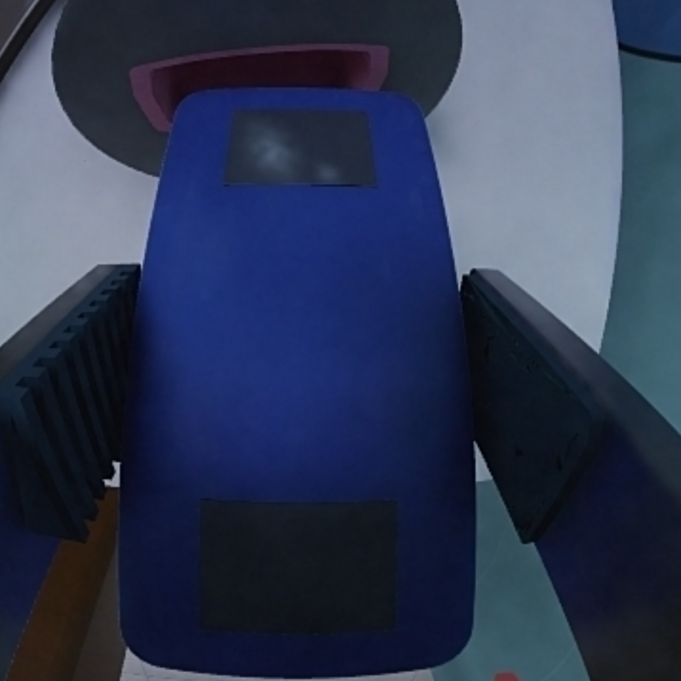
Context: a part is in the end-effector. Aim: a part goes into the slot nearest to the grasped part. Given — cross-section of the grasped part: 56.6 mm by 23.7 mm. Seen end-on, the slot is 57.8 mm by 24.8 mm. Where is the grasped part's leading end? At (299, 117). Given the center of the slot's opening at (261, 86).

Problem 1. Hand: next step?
Swing the part's tail end 7° right and 8° away from the camera, pivoting on its leading end. Move the part 0.83 cm left and 0.22 cm away from the camera. Then guide it straight in.
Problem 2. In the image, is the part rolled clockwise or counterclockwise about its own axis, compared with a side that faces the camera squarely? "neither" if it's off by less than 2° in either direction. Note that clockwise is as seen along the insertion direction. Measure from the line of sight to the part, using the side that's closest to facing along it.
neither
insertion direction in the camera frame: [-0.12, -0.96, 0.24]
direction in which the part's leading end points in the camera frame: [0.01, -0.93, 0.36]
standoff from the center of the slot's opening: 1.42 cm
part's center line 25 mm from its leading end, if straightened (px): (314, 205)
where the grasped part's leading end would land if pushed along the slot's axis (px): (292, 76)
